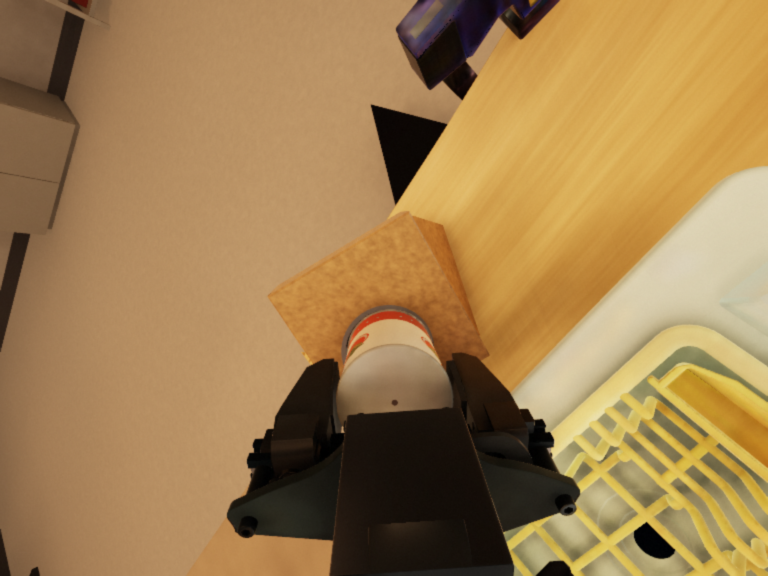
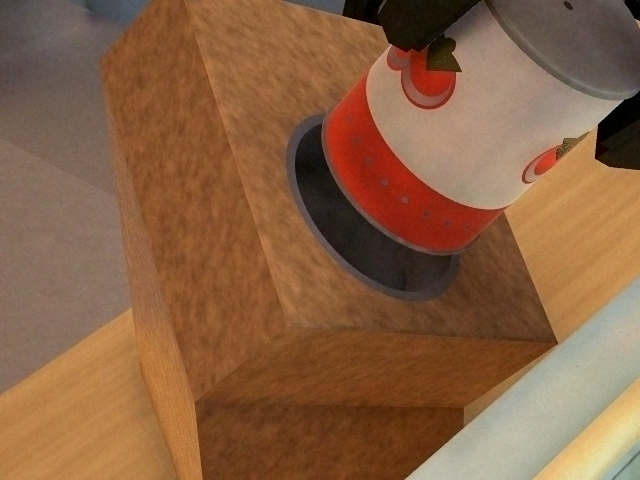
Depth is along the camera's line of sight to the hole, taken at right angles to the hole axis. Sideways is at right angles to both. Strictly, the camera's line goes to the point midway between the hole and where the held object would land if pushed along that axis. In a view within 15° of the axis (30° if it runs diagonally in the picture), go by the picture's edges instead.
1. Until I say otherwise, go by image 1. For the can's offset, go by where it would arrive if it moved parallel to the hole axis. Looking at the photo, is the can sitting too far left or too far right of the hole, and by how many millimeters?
Too far right, 1.1 mm
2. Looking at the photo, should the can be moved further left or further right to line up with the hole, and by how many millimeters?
Further left, 1.1 mm
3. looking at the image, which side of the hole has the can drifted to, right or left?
right
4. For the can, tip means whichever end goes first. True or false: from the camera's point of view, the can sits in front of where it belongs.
True
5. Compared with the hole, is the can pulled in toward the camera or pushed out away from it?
Pulled in
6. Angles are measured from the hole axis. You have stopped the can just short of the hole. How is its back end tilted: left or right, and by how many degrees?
Left, 4°
